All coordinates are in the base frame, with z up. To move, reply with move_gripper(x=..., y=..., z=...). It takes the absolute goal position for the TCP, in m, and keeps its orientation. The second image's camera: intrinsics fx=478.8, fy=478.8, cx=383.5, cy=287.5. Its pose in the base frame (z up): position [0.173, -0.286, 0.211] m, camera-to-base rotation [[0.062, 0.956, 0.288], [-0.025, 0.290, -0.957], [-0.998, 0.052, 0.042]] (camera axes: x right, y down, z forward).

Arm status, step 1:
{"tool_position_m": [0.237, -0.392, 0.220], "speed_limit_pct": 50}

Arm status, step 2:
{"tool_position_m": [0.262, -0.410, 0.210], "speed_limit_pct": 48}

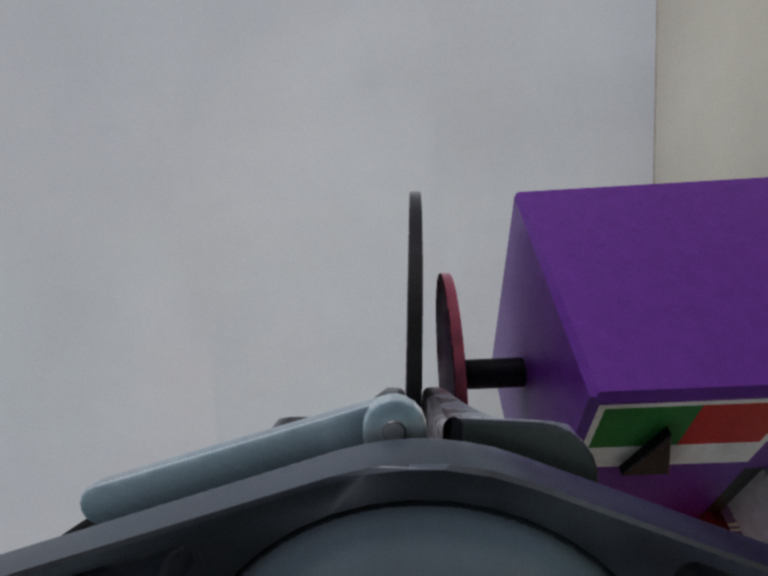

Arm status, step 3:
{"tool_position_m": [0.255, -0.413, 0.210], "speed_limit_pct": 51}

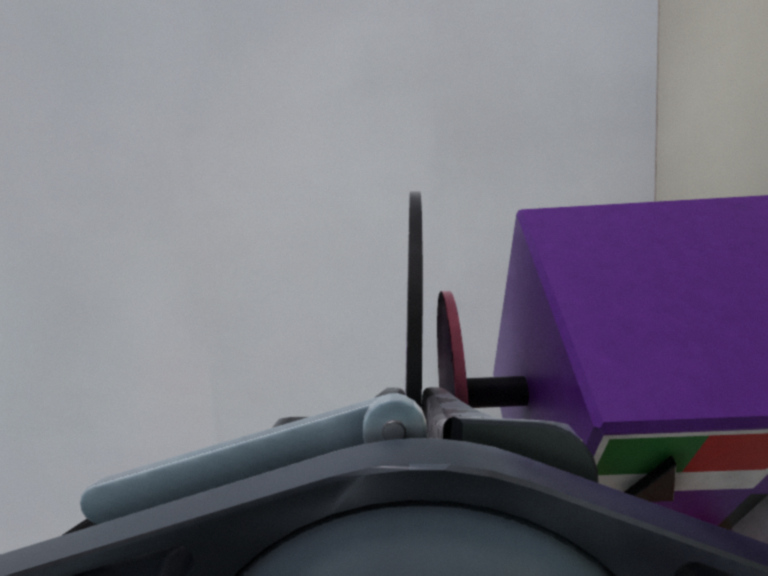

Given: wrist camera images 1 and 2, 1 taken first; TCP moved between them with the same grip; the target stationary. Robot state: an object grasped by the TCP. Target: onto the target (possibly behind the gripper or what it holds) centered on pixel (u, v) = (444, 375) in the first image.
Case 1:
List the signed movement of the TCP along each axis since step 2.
[-0.007, -0.003, 0.000]
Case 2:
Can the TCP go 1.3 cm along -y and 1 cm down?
move_gripper(x=0.255, y=-0.426, z=0.200)
